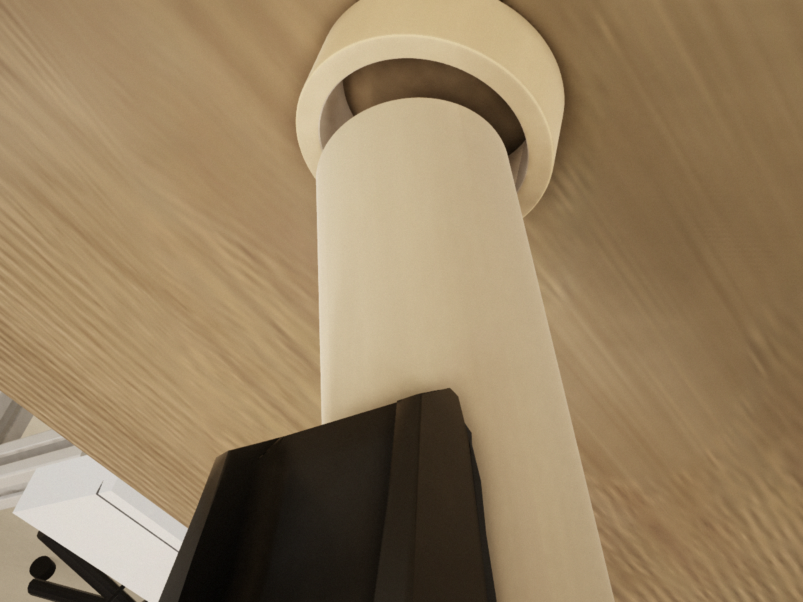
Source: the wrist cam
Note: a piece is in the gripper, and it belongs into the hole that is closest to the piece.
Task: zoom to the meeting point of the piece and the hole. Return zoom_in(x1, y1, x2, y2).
zoom_in(160, 0, 640, 480)
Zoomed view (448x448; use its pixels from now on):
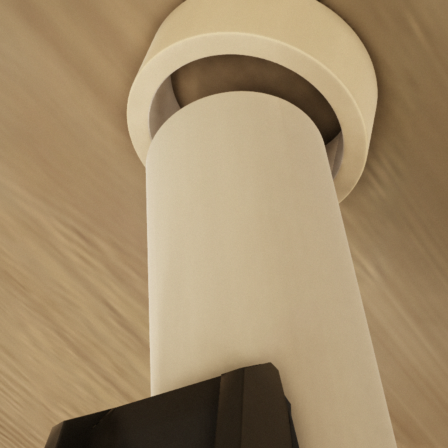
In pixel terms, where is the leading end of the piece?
[236, 165]
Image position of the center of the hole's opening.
[244, 140]
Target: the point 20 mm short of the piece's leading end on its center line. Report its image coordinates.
[247, 252]
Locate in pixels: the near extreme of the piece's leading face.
[257, 90]
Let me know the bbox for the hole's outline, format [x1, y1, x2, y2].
[148, 55, 342, 212]
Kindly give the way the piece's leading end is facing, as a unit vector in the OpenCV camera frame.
[-0.07, -0.72, 0.69]
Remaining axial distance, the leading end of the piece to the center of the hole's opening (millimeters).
7 mm
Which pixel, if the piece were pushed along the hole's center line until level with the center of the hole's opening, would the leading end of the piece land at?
[244, 140]
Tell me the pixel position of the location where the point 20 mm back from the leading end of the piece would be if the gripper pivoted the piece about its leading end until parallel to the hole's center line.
[207, 254]
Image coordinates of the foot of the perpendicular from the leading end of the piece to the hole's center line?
[235, 165]
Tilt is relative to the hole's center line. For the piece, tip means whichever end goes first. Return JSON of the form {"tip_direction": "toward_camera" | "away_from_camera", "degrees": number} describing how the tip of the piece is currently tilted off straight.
{"tip_direction": "away_from_camera", "degrees": 6}
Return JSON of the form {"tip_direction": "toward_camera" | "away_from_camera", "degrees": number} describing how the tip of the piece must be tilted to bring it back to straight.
{"tip_direction": "toward_camera", "degrees": 6}
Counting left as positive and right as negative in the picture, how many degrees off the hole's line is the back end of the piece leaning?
-16°
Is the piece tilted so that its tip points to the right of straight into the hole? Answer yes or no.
no
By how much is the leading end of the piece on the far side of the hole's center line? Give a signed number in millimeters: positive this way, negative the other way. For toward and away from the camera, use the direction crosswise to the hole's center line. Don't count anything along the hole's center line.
0
